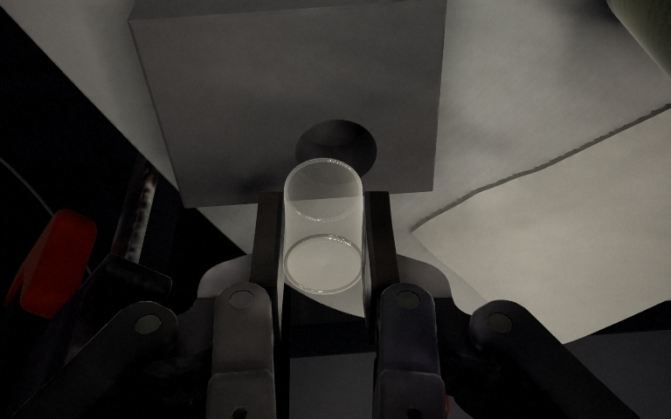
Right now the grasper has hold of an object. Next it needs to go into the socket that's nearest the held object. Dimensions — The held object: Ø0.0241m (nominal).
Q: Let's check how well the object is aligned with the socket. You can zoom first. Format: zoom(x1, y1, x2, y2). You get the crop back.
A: zoom(150, 60, 440, 350)
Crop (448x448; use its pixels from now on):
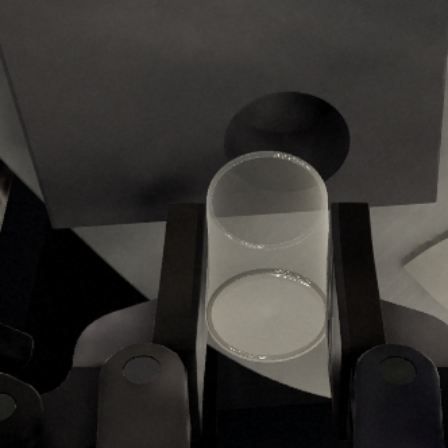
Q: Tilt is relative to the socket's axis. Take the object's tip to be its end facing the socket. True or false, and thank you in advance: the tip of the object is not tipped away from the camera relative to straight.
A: False
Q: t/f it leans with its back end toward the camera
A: true
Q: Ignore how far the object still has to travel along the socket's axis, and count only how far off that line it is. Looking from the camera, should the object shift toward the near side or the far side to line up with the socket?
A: Near side
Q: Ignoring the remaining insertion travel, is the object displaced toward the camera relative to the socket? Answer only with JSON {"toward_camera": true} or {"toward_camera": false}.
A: {"toward_camera": false}
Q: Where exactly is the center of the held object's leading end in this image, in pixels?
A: (267, 201)
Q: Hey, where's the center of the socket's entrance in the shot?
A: (287, 144)
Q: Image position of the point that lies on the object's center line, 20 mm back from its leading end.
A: (268, 266)
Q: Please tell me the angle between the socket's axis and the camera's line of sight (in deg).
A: 38°
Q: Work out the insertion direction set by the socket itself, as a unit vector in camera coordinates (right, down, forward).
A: [-0.04, -0.68, 0.73]
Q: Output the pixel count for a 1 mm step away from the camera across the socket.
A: 4.0
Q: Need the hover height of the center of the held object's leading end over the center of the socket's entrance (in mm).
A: 7 mm
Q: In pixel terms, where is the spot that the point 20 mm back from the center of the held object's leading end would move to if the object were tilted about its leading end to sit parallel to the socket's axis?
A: (270, 272)
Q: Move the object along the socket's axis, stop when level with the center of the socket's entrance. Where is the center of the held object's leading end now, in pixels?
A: (266, 179)
